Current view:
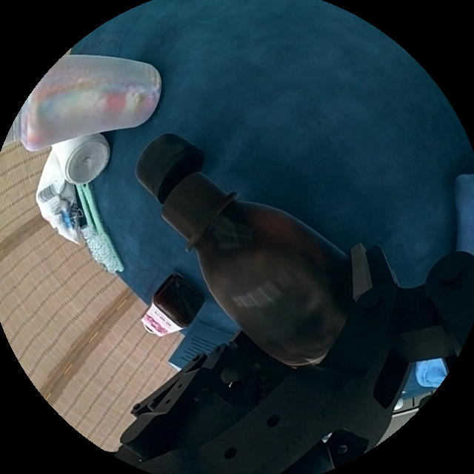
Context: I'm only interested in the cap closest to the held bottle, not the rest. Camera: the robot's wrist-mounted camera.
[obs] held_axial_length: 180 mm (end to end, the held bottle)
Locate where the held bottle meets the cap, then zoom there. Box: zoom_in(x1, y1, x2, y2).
zoom_in(90, 120, 340, 370)
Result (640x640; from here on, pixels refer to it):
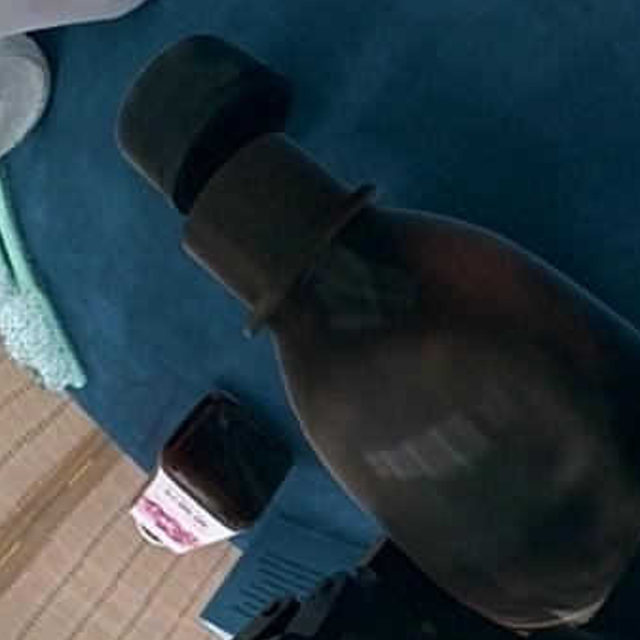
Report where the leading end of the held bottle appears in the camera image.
[236, 193]
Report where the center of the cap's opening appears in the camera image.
[238, 148]
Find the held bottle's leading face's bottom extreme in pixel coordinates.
[189, 251]
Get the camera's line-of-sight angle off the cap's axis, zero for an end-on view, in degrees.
66.2°
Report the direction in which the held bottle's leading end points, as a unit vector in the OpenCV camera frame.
[-0.75, -0.66, -0.05]
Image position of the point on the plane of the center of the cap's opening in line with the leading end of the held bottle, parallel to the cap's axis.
[207, 168]
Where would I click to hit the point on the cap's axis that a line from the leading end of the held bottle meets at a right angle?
[266, 171]
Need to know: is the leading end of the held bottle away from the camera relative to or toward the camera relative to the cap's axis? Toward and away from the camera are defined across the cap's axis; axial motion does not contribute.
toward
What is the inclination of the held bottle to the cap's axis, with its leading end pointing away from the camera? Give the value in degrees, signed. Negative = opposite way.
-0.7
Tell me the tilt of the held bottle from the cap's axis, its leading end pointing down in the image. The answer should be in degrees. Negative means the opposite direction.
-1.3
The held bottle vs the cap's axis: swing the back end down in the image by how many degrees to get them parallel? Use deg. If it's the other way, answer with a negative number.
-1.3
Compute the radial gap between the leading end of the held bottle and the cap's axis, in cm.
0.79 cm
